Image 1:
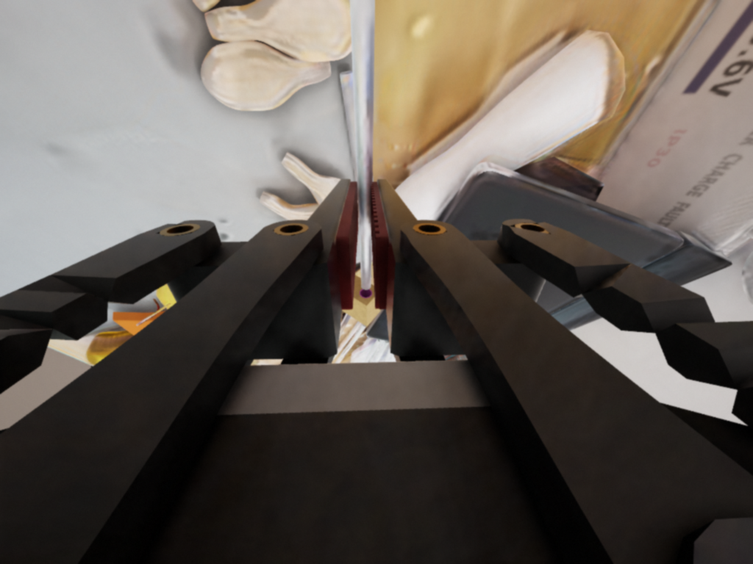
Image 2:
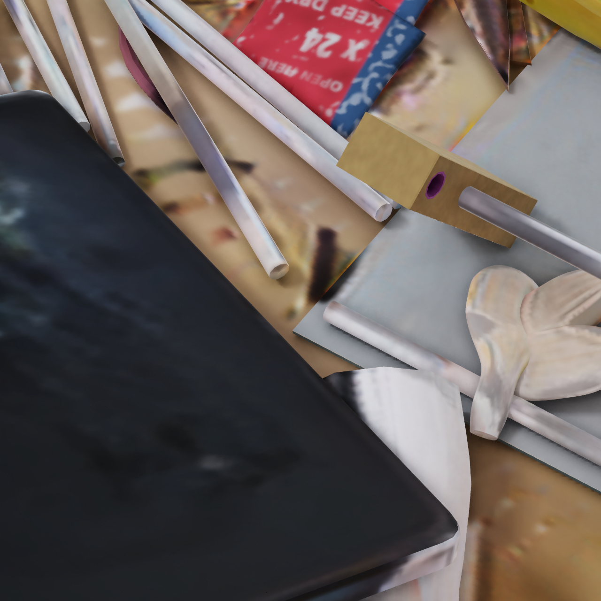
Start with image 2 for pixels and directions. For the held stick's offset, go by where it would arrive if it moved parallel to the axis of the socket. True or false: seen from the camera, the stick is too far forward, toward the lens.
True
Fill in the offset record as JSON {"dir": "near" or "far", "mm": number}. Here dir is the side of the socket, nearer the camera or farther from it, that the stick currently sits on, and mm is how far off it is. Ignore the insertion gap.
{"dir": "near", "mm": 1.7}
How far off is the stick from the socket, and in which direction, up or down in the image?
1.6 mm up
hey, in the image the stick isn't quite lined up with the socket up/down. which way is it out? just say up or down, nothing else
up
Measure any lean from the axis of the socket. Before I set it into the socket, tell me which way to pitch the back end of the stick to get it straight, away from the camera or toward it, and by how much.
Away from the camera by 2.7°
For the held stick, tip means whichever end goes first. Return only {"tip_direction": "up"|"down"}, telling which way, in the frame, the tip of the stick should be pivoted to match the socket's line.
{"tip_direction": "up"}
